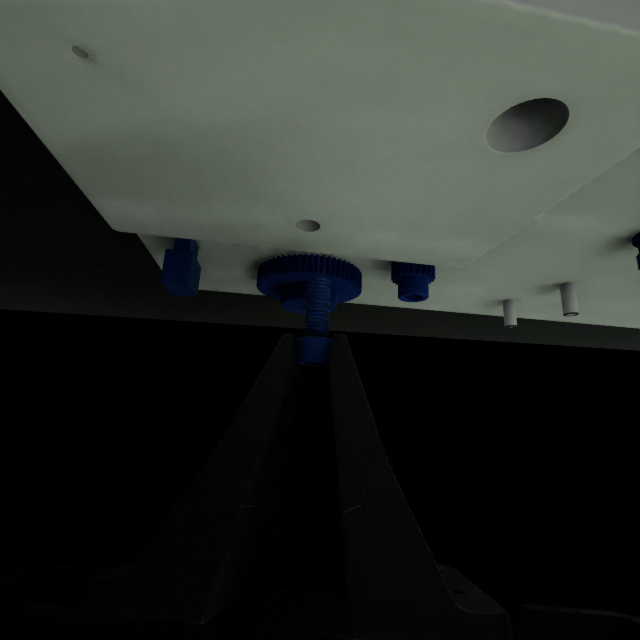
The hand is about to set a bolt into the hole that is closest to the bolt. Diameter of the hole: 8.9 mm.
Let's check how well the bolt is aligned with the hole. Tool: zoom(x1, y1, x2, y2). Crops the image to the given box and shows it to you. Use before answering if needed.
zoom(210, 150, 420, 360)
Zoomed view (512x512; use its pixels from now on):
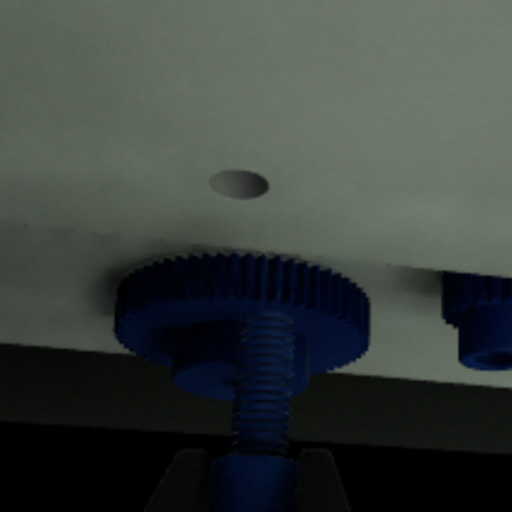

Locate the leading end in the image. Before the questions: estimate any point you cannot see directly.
(266, 320)

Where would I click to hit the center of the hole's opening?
(238, 185)

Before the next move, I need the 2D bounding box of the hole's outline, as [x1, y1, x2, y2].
[208, 170, 268, 199]

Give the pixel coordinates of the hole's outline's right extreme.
(268, 187)

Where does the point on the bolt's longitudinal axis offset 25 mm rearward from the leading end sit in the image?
(256, 497)

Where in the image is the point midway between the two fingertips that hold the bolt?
(259, 458)

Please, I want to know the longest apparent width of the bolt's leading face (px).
58 px

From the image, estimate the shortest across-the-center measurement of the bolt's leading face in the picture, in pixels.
19 px

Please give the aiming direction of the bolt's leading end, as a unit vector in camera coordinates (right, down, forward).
[0.05, -0.97, 0.23]

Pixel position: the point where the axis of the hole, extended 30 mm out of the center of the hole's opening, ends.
(228, 375)

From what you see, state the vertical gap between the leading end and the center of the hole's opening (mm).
23 mm

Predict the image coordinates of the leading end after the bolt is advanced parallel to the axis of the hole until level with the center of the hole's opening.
(273, 173)

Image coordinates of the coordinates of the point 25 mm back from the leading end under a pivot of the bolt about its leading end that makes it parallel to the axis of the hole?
(259, 496)

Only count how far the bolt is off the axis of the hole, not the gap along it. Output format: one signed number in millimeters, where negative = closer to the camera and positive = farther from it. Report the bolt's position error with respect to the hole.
-4

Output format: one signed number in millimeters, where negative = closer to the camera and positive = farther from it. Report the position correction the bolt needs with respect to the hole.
4
